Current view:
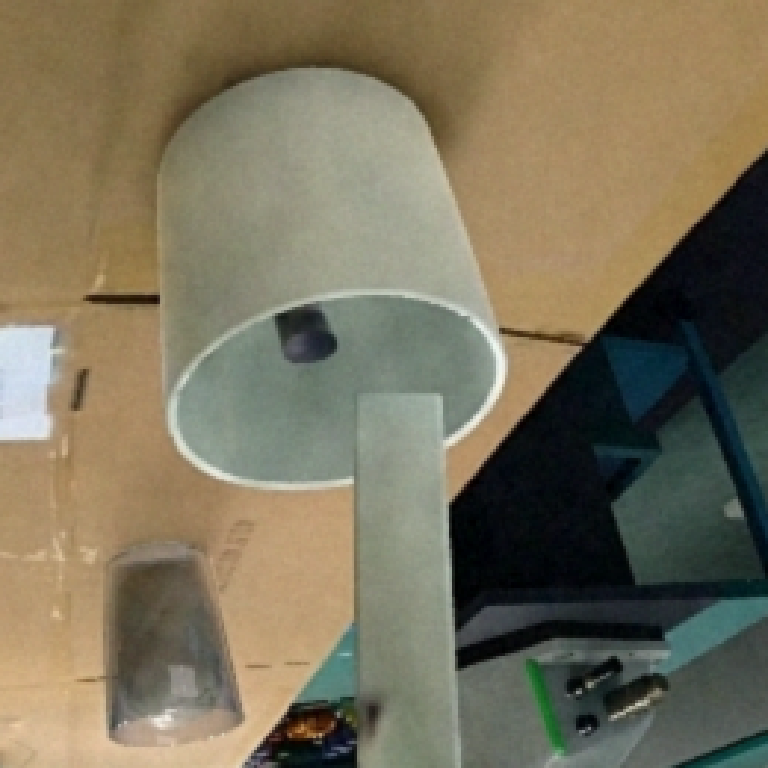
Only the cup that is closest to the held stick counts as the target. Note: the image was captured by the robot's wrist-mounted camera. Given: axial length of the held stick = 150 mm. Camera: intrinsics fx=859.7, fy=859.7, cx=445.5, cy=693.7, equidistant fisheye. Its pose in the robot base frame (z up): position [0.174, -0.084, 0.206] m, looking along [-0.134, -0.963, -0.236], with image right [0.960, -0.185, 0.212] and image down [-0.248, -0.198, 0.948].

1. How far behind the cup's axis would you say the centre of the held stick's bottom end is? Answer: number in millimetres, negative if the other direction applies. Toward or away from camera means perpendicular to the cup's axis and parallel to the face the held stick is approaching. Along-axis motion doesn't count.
-6.5
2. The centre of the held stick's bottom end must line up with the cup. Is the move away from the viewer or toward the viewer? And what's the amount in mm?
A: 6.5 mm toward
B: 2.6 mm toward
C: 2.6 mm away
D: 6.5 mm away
D
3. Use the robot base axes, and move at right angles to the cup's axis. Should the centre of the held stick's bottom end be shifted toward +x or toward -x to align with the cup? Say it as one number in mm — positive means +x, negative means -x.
-14.7
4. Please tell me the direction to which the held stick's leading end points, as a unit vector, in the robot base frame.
[0.17, -0.03, -0.98]
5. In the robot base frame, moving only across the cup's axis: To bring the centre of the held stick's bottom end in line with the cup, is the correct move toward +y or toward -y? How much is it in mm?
4.3 mm -y
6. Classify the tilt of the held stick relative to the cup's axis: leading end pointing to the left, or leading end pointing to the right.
Right
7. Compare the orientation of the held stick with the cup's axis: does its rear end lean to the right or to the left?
Left
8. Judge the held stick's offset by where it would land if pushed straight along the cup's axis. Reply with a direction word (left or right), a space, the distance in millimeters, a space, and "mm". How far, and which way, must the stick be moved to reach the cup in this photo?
left 13.8 mm
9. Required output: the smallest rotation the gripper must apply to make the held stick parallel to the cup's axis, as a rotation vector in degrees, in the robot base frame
[2, 10, 0]
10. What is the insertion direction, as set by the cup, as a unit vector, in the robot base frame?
[0.00, 0.00, -1.00]
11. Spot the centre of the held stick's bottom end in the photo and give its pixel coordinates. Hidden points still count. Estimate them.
[397, 396]
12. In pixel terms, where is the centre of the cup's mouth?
[339, 406]
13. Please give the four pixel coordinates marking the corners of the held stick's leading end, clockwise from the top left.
[353, 394], [441, 389], [441, 398], [355, 403]
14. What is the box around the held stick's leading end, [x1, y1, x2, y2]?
[353, 389, 441, 403]
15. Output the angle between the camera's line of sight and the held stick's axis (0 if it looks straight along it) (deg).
56
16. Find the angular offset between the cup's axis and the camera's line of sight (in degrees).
56
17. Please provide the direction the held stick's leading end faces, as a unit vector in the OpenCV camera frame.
[-0.04, -0.97, 0.24]
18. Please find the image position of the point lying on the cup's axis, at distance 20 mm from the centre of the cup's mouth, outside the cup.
[353, 476]
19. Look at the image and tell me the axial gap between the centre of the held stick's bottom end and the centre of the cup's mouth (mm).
5.1
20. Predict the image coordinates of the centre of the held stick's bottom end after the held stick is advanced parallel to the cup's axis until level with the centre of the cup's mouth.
[393, 379]
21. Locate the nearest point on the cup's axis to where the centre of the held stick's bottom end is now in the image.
[342, 423]
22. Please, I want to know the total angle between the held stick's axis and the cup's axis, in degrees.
10
